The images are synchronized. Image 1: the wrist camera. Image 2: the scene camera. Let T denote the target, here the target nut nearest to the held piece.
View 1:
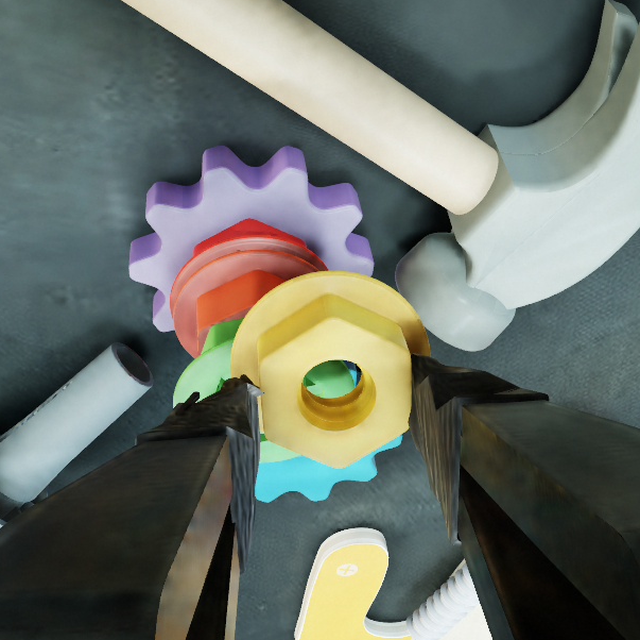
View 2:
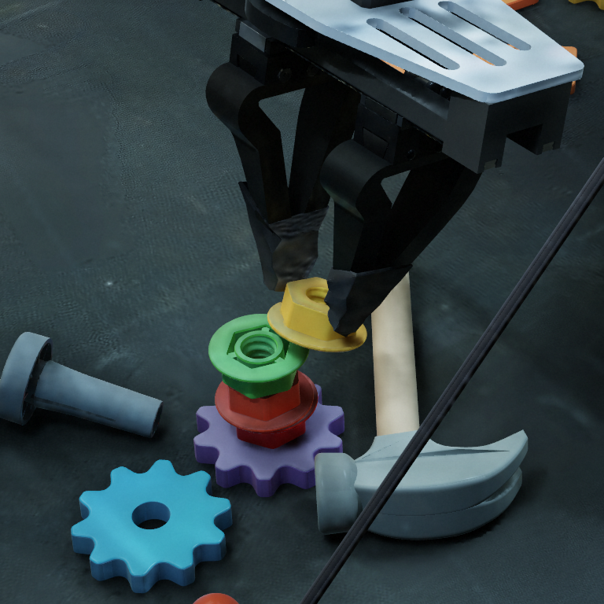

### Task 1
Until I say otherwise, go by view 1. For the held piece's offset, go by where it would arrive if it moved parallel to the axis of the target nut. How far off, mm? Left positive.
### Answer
-12.6 mm

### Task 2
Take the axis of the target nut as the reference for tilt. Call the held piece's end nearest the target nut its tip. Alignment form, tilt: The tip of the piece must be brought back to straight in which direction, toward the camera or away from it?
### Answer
The tip must be brought back 19° toward the camera.

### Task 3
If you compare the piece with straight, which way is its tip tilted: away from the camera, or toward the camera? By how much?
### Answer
Away from the camera, 19 degrees

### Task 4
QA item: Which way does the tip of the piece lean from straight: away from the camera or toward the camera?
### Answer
The tip leans 19° away from the camera.

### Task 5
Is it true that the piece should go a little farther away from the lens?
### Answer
Yes

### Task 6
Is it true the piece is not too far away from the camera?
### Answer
Yes

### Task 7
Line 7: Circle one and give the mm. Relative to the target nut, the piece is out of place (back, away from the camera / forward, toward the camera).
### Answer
Forward, toward the camera, 15.4 mm
